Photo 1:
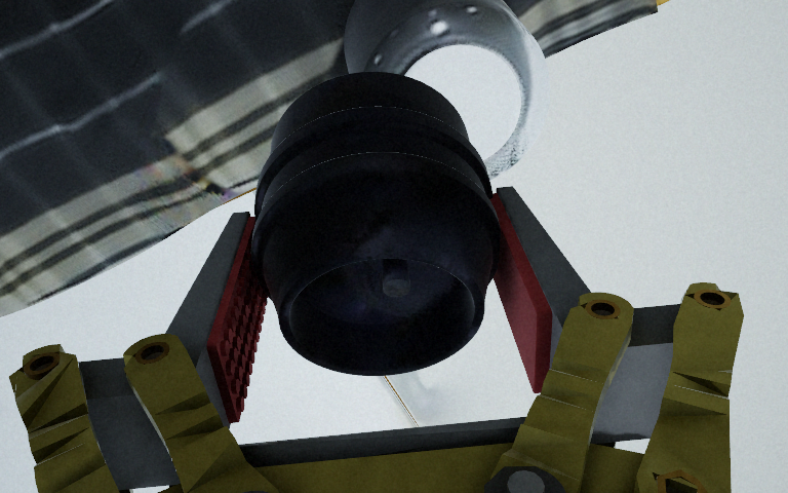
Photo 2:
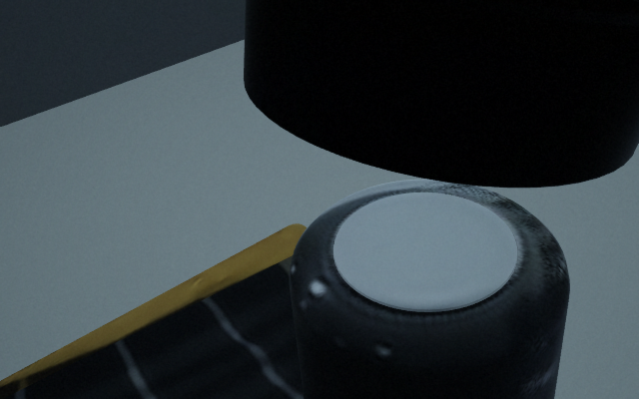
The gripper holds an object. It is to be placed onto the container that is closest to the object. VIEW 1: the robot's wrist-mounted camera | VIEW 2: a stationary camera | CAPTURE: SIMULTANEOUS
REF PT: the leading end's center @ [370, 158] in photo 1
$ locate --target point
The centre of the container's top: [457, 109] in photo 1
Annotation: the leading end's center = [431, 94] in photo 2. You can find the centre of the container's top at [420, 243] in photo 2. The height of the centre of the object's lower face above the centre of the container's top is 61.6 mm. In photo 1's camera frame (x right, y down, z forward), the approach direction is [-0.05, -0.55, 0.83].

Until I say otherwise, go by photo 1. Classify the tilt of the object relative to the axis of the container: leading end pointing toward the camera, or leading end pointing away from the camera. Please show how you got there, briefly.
If it were straight, the object would be seen about 26° from end-on
It's seen about 39° from end-on
Its back end leans 39 - 26 = 13° away from the camera, so its leading end points toward the camera
Final answer: Toward
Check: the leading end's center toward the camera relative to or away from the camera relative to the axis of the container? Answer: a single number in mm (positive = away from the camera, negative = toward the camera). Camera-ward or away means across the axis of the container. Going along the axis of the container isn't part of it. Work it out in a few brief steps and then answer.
Photo 1: leading end at [370, 158], container at [457, 109]
Photo 2: leading end at [431, 94], container at [420, 243]
Let g be the gap along the axis, d the offset away from photo 1's camera, and s the offset to the right in photo 1
s ≈ -32.2 mm
In photo 1 it looks 4.2 mm out along the axis: 0.39 g + 0.91 d + 0.15 s = 4.2
In photo 2 it looks 23.7 mm out along the axis: 0.76 g + 0.32 d + 0.56 s = 23.7
Solving: g = 61.9 mm, d = -16.6 mm
Final answer: -16.6
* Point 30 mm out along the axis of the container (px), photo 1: [468, 140]
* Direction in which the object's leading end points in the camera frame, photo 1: [-0.07, -0.73, 0.68]
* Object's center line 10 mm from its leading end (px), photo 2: [445, 31]
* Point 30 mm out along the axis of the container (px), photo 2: [419, 151]
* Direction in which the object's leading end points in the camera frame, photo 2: [-0.10, 0.85, 0.52]
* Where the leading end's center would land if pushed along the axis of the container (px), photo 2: [431, 346]
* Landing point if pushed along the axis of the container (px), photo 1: [368, 88]
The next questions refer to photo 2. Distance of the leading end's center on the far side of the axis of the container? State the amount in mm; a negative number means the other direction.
-36.0
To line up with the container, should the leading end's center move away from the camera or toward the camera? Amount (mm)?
Away, 36.0 mm
